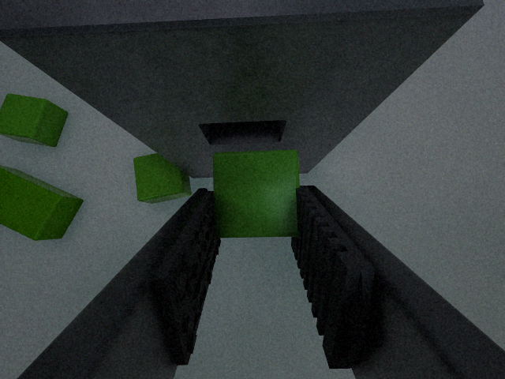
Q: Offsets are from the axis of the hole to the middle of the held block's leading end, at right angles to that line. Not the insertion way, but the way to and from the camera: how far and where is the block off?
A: 1.5 mm too far from the camera
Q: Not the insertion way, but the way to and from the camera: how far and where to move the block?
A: 1.5 mm closer to the camera
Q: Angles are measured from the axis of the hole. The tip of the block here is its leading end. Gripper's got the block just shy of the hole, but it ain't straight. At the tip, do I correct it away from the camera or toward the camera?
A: Away
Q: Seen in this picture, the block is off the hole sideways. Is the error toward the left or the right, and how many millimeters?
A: Toward the right, 4.1 mm
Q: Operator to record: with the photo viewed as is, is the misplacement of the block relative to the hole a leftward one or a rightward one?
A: Rightward
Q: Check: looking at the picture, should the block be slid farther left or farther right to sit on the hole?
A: Farther left
